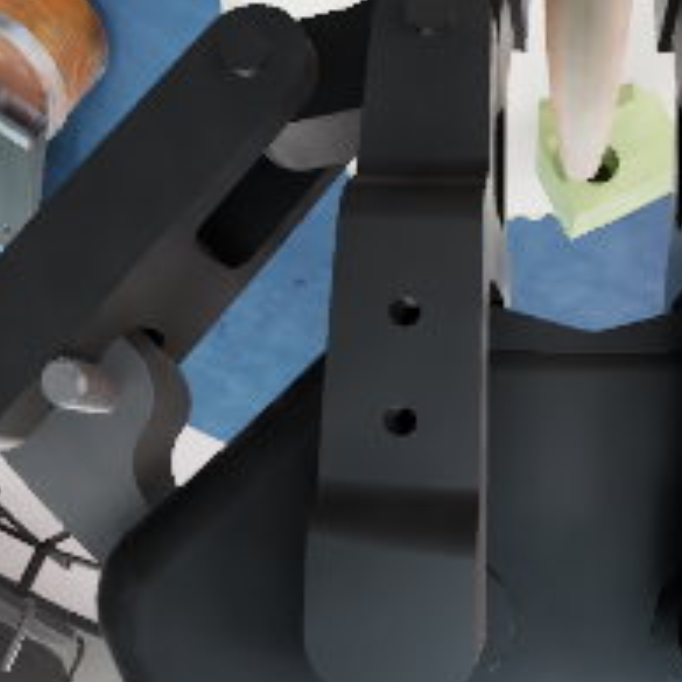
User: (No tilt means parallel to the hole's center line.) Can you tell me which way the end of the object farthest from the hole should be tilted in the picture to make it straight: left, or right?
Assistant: Right
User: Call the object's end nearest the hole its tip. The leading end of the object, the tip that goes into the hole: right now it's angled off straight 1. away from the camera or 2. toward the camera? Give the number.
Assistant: 2
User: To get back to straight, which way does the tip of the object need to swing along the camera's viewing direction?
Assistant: Away from the camera
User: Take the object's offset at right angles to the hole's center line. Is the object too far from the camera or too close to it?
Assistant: Too close to the camera, by 3.0 mm.
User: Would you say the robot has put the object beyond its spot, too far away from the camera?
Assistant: No
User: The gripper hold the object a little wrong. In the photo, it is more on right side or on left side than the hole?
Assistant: Left side
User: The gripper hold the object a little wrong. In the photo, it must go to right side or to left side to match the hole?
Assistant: Right side
